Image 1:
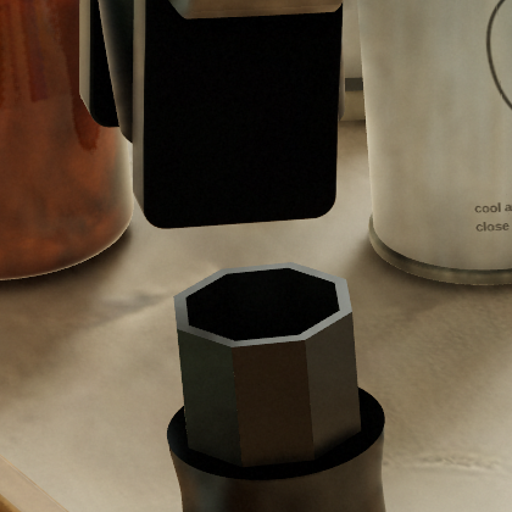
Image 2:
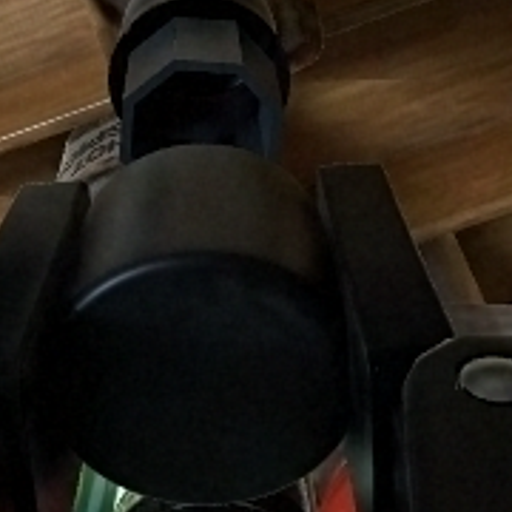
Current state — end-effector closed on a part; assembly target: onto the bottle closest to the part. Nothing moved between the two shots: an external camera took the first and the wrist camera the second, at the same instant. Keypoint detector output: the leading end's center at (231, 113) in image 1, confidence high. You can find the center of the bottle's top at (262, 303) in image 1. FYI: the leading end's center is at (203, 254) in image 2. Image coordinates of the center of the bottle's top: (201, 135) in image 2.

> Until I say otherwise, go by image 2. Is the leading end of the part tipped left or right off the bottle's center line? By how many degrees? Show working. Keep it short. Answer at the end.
Leading end at (203, 254)
20 mm back along its center line: (202, 387)
If it were straight, that would be at (207, 387)
The difference has a component of 4.8 px left
At about 11.81 px/mm, that's 4.8 / 11.81 = 0.4 mm
Its tail end leans asin(0.4 / 20) = 1° that way, so its leading end points right
Final answer: right, 1°
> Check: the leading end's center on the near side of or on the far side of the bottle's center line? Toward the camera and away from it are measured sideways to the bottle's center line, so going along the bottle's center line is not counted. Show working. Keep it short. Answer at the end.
Image 2: leading end at (203, 254), bottle at (201, 135)
Image 1: leading end at (231, 113), bottle at (262, 303)
Let g be the gap along the axis, d the offset away from image 2's camera, and s the offset to the right in image 2
s ≈ -0.1 mm
In image 2 it looks 12.3 mm out along the axis: 0.45 g + 0.89 d = 12.3
In image 1 it looks 21.7 mm out along the axis: 0.89 g - 0.06 d - 0.45 s = 21.7
Solving: g = 24.4 mm, d = 1.5 mm
Final answer: far side
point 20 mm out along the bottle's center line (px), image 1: (248, 147)
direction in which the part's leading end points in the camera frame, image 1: [0.07, 0.90, 0.43]
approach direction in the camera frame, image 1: [0.07, 0.89, 0.44]
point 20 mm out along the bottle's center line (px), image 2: (203, 219)
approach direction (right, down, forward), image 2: [-0.04, -0.37, 0.93]
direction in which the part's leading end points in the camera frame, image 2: [-0.02, -0.37, 0.93]
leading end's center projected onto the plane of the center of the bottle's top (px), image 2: (200, 147)
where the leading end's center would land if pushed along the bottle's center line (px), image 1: (248, 305)
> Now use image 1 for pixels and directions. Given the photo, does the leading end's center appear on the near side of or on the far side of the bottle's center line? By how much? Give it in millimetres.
near side, 0.1 mm
